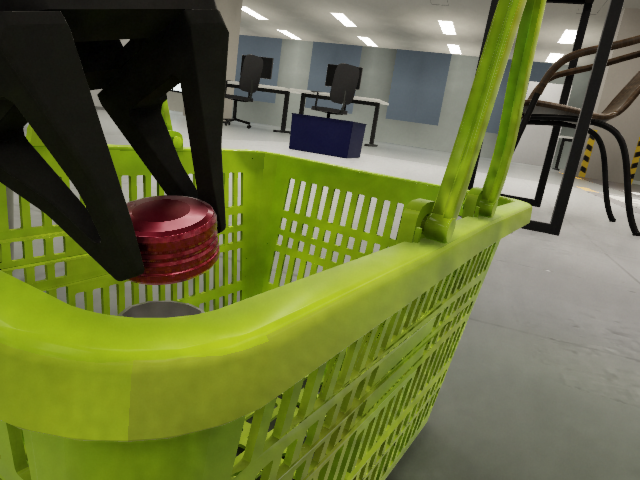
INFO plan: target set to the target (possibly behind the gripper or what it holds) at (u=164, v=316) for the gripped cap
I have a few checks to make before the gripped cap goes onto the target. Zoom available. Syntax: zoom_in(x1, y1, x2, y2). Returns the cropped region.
zoom_in(80, 200, 280, 400)
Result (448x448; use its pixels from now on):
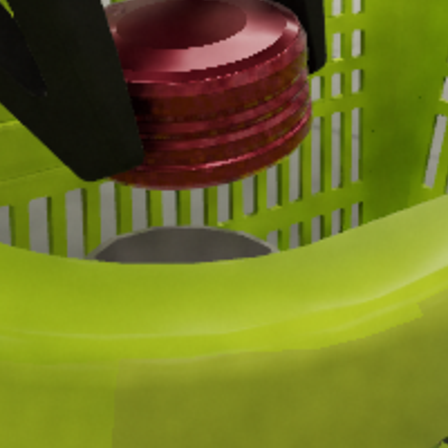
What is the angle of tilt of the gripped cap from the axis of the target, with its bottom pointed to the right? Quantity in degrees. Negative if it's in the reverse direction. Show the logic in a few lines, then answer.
Bottom at (196, 132)
20 mm back along its center line: (182, 23)
If it were straight, that would be at (204, 15)
The difference has a component of 21.5 px to the left
At about 6.49 px/mm, that's 21.5 / 6.49 = 3.3 mm
Its top leans asin(3.3 / 20) = 9° that way, so its bottom points to the right
So: 9
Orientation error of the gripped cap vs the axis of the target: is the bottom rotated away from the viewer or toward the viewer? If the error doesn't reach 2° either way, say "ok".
away
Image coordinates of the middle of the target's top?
(188, 260)
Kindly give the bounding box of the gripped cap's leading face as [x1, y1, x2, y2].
[72, 79, 313, 195]
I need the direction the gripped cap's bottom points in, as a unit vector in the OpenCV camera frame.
[-0.03, 0.89, 0.46]
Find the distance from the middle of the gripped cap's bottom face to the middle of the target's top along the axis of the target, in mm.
23.3
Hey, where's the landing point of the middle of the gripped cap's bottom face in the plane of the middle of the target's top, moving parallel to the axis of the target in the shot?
(187, 259)
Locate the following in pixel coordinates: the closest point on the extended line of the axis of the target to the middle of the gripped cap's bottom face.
(197, 132)
